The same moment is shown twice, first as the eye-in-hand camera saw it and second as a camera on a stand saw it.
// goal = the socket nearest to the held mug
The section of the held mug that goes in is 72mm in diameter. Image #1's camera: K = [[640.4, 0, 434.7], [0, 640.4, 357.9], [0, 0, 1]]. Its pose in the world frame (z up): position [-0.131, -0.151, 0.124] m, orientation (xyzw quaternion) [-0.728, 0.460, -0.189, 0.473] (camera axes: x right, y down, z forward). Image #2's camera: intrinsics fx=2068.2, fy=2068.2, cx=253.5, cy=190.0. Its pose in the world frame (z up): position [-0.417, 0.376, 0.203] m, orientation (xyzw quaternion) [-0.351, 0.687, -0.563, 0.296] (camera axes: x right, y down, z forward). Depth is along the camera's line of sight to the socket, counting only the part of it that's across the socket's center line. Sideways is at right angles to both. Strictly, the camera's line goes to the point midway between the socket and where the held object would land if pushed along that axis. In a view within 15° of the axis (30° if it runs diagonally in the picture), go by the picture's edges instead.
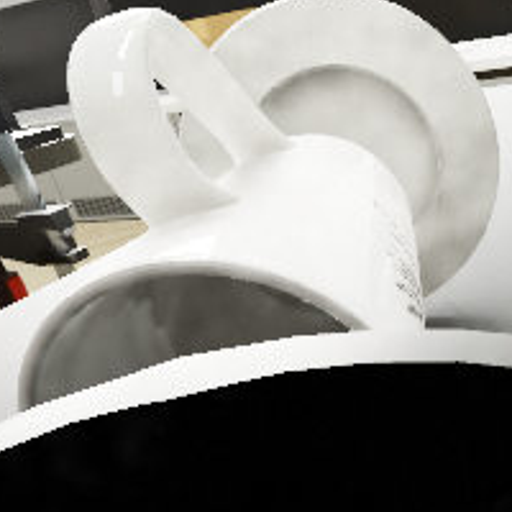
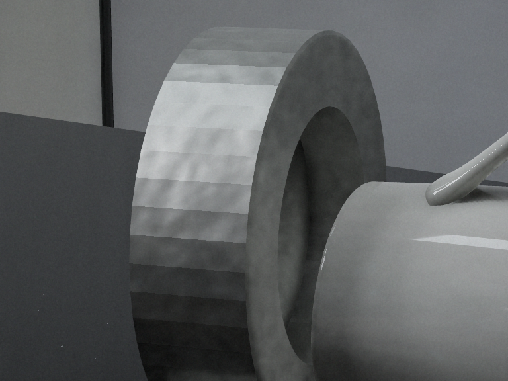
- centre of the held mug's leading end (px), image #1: x=321, y=228
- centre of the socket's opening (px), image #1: x=341, y=174
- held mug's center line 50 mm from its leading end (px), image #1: x=296, y=286
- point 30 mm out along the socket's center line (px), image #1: x=333, y=194
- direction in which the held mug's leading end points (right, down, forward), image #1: [0.00, -0.53, 0.85]
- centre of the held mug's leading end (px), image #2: x=355, y=298
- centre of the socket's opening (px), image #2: x=324, y=236
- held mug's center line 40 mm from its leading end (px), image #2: x=487, y=318
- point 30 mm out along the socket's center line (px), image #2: x=421, y=243
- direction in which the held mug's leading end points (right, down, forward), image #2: [-0.91, -0.12, 0.40]
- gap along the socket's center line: 13.4 mm
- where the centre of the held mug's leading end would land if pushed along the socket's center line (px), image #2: x=312, y=294
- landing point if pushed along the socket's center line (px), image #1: x=325, y=217

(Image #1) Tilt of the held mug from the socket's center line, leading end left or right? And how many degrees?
0°

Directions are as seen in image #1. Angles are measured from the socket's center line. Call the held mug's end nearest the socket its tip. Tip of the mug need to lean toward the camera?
No

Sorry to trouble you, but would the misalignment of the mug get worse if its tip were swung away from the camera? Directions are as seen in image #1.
No

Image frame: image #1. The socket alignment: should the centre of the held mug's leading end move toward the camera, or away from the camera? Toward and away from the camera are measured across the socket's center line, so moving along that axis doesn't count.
toward

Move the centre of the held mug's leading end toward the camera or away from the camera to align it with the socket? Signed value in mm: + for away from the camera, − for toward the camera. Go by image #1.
-18.5

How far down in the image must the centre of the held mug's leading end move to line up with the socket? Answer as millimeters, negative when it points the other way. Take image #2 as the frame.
-17.5
